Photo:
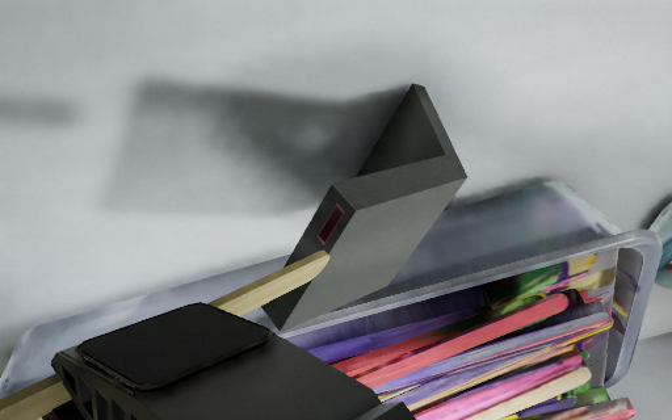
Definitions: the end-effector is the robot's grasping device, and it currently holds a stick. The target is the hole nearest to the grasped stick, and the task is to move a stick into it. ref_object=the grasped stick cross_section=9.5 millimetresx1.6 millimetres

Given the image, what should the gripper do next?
Tilt the stick's back end 4° toward the top of the picture and 2° to the far side, pivoting on its leading end. Move the stick 7.8 mm toward the top of the picture and 2.5 mm to the far side. Then guide it straight in.

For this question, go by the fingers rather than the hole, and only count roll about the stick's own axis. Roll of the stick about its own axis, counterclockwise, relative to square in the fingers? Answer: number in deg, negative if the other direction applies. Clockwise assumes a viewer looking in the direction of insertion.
-2
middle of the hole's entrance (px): (330, 224)
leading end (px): (324, 261)
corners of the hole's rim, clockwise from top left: (336, 206), (342, 213), (324, 242), (318, 235)
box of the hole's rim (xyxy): [318, 206, 342, 242]
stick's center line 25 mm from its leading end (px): (246, 299)
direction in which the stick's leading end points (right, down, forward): [0.62, -0.26, 0.74]
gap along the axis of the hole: 8.1 mm
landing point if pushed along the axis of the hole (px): (347, 253)
